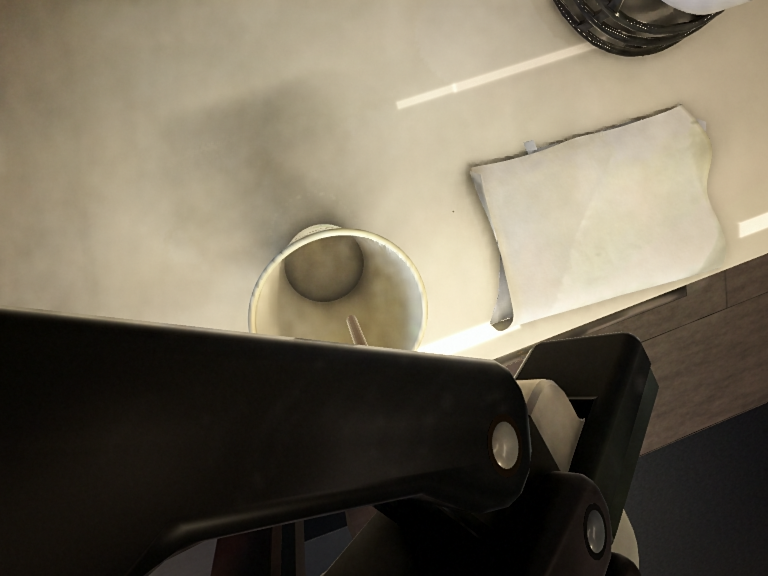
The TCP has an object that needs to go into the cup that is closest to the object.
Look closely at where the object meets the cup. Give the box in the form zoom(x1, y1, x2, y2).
zoom(170, 200, 460, 490)
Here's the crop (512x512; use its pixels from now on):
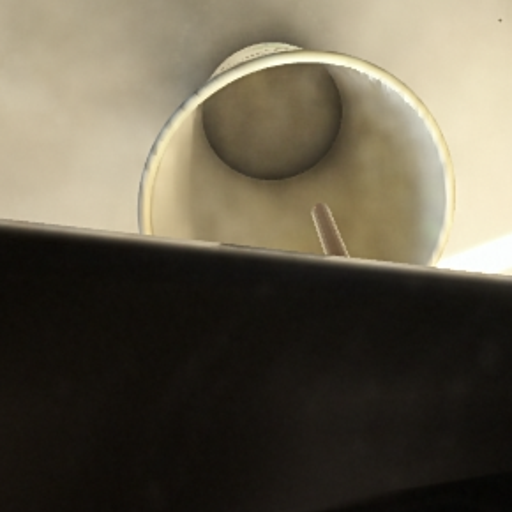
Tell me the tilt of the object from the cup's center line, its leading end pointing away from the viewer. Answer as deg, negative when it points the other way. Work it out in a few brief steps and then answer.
Leading end at (320, 210)
30 mm back along its center line: (331, 240)
If it were straight, that would be at (336, 254)
The difference has a component of 14.4 px toward the viewer
At about 3.87 px/mm, that's 14.4 / 3.87 = 3.7 mm
Its tail end leans asin(3.7 / 30) = 7° that way, so its leading end points away from the viewer
So: 7
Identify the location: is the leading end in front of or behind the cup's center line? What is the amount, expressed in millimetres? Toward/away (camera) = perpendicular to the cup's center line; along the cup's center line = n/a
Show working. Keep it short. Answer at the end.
Leading end at (320, 210), cup at (302, 209)
Gap along the axis ≈ 5.7 mm
Pushed straight in, it lands at (317, 203)
Its miss has a component of 0.3 px toward the viewer
Scale that way ≈ 3.34 px/mm
Offset = 0.3 / 3.34 = 0.1 mm
So: In front, 0.1 mm
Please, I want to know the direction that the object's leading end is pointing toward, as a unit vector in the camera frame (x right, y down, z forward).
[-0.16, -0.17, 0.97]
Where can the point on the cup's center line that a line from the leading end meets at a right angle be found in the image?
(304, 216)
